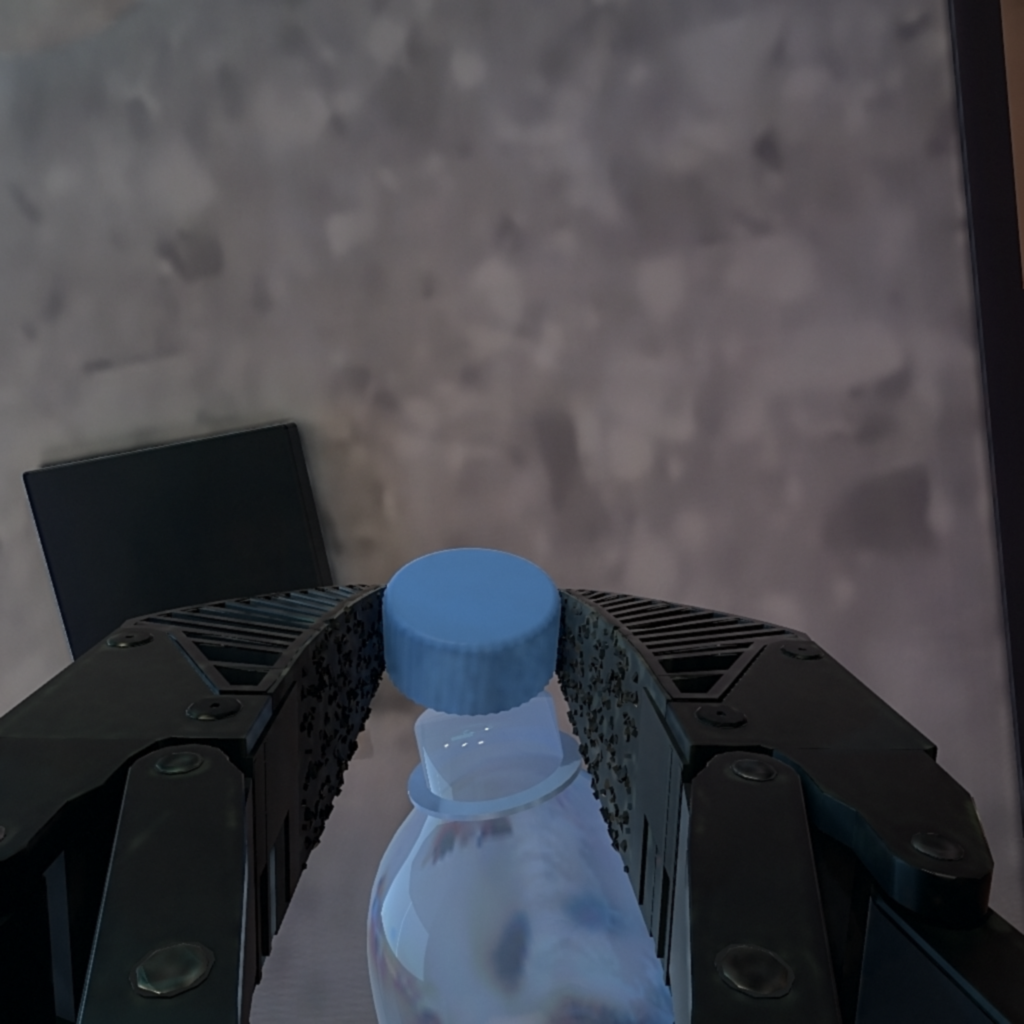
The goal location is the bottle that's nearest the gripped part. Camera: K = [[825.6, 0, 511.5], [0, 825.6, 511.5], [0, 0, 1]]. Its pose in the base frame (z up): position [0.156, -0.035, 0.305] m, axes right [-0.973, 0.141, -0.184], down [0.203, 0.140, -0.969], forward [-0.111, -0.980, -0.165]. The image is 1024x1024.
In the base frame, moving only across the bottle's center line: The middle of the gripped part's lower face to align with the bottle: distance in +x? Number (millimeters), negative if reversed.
0

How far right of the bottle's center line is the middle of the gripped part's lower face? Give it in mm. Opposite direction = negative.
0

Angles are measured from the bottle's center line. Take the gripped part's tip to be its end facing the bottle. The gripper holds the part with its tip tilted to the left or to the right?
The tip is tilted to the left.

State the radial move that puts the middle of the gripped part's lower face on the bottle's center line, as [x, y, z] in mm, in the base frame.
[-0.2, 0.6, 0.0]

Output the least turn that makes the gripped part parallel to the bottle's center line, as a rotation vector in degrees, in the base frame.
[21, 10, 0]

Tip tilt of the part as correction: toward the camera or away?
As correction, the tip should be tilted 20.9° toward the camera.

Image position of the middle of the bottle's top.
[483, 712]

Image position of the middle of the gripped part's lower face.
[471, 656]

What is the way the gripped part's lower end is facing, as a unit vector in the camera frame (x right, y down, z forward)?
[-0.04, 0.87, 0.48]

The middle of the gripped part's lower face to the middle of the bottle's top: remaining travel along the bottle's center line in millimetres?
11 mm

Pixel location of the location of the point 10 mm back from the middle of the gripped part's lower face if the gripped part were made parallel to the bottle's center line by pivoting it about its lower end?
[460, 602]

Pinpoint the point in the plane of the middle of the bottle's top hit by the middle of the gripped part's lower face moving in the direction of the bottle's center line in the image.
[482, 711]

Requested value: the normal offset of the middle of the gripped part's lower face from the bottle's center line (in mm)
1
